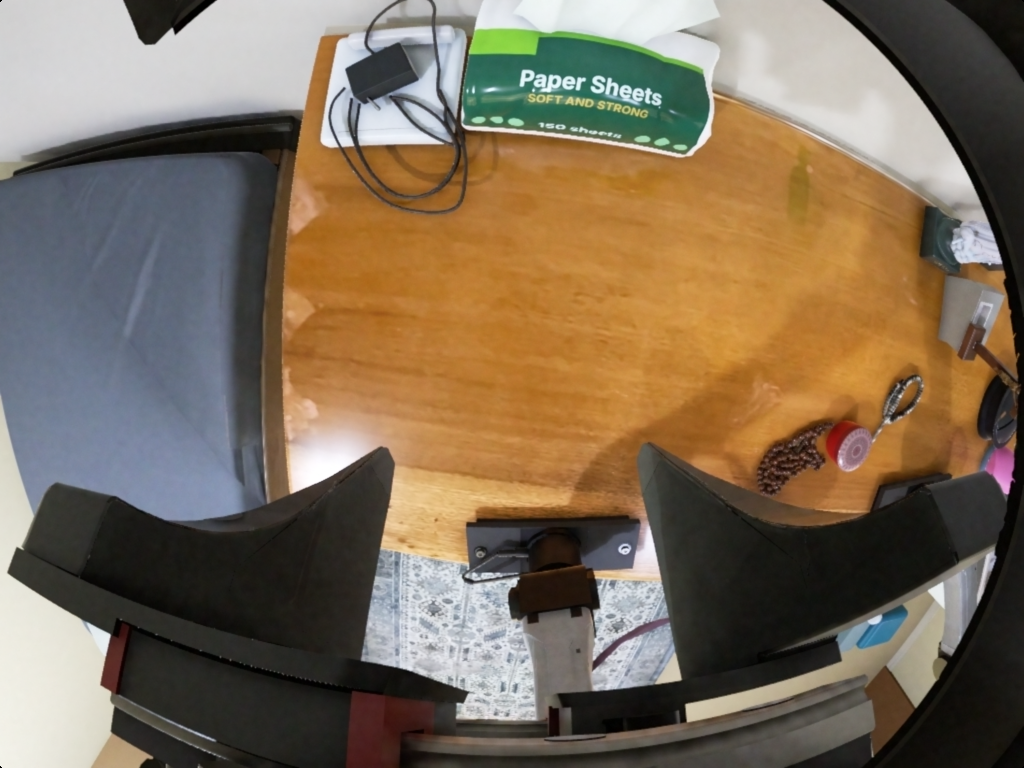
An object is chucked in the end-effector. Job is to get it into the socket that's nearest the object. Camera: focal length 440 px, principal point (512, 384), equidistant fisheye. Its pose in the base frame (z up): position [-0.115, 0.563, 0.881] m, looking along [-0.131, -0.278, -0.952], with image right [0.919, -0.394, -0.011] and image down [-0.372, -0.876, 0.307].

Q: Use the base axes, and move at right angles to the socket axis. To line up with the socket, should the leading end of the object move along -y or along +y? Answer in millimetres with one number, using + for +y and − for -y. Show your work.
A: Move toward the bottom of the picture ≈ -31.3 mm, along [-0.59, -0.74, -0.32]
Move to the far side ≈ 6.0 mm, along [0.79, -0.61, -0.05]
y: -31.3 × -0.74 + 6.0 × -0.61 = 19.5 mm
Final answer: 19.5

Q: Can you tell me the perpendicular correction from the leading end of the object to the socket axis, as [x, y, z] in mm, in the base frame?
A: [23.2, 19.5, 9.8]

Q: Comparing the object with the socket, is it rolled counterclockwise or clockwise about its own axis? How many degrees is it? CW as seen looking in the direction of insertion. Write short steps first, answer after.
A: Across its leading end, its midline runs from (962, 356) to (975, 323)
Matched to the socket, that would run from (962, 355) to (975, 323)
So it's rolled about 2° counterclockwise
Final answer: Counterclockwise, 2 degrees

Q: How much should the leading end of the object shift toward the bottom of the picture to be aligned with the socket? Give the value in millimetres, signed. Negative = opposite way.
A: -31.3

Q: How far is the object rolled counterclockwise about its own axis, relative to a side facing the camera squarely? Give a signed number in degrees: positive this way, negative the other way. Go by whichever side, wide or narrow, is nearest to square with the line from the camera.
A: 19

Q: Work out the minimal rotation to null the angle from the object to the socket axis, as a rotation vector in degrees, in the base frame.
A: [3, 3, 1]

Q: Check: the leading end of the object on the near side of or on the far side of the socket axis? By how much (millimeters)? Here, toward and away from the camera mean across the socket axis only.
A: Hard to tell from this view: probably between 10.0 mm to the near side and 4.0 mm to the far side. A closer look or another angle would help.
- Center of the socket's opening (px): (979, 322)
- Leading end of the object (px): (969, 340)
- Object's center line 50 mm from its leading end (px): (989, 359)
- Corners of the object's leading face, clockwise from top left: (969, 322), (981, 324), (968, 356), (956, 355)
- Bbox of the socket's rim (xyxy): [966, 304, 991, 339]
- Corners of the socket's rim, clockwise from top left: (980, 304), (991, 306), (977, 339), (966, 338)
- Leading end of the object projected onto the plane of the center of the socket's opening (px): (967, 338)
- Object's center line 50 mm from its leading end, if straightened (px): (990, 360)
